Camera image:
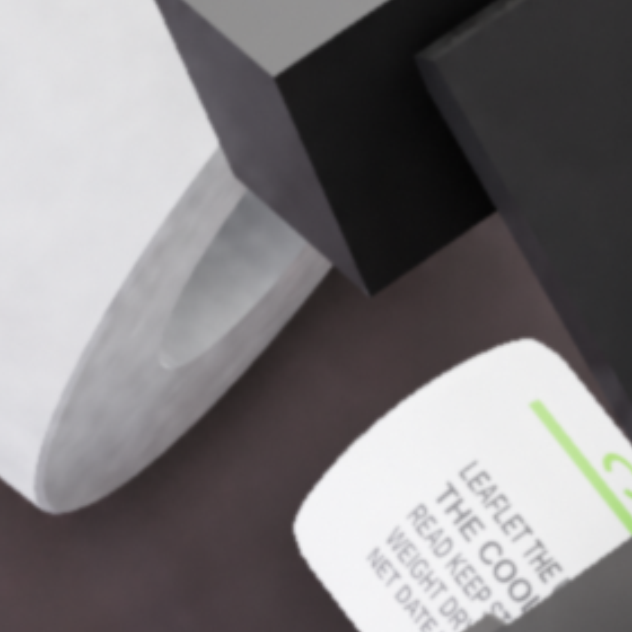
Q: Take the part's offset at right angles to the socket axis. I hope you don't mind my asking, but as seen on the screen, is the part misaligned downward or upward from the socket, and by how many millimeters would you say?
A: Downward, 9.5 mm
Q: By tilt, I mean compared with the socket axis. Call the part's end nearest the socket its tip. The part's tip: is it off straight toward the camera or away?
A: Away, by 5.3°.
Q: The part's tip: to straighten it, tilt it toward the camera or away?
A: Toward, by 5.3°.
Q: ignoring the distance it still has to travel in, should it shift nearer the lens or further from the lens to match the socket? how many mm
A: nearer the lens, 1.9 mm
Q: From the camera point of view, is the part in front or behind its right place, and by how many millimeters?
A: Behind, 1.9 mm
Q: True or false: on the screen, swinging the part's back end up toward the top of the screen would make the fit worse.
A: False
